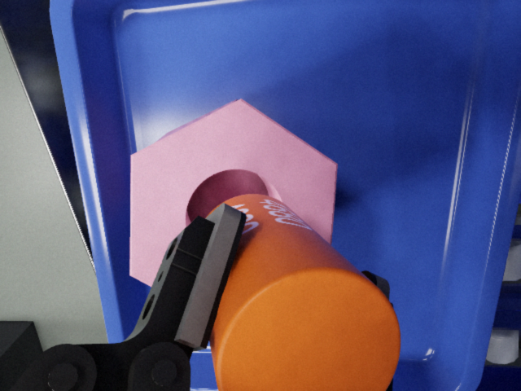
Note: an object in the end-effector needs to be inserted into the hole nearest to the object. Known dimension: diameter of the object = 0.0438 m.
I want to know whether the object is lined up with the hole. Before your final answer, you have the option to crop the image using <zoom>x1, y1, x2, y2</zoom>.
<zoom>110, 100, 380, 370</zoom>
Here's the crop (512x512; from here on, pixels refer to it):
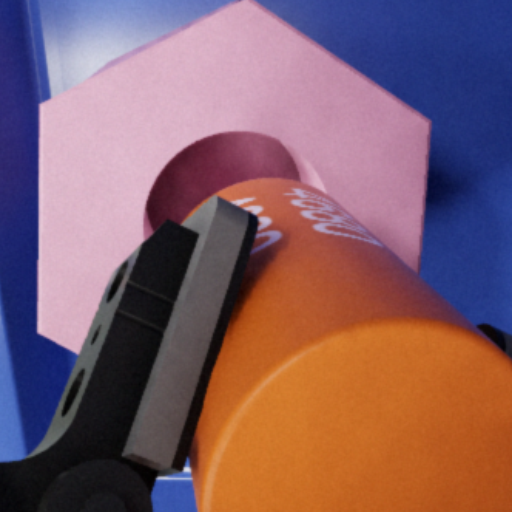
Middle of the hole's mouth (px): (238, 225)
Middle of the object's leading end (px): (266, 280)
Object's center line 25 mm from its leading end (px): (292, 328)
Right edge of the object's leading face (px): (367, 274)
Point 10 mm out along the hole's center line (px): (243, 234)
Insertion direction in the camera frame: [-0.16, -0.14, 0.98]
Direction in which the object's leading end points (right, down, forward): [-0.21, -0.22, 0.95]
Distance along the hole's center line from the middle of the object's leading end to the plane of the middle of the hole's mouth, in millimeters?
Hard to tell when looking along the axis: roughly 15 to 35 mm. A side view would settle it.
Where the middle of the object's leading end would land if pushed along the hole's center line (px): (252, 252)
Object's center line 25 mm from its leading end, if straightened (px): (284, 317)
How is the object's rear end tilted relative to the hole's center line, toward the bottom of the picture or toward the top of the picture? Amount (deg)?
5° down
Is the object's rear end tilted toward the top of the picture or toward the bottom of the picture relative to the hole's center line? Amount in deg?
5° down
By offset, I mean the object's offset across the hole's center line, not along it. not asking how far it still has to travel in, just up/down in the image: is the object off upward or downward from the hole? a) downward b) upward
a
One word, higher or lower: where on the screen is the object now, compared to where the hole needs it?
lower
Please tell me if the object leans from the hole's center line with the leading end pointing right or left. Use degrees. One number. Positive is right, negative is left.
-3
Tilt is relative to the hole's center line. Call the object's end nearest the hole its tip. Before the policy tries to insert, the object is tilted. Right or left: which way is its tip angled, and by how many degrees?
Left, 3 degrees
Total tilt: 6°
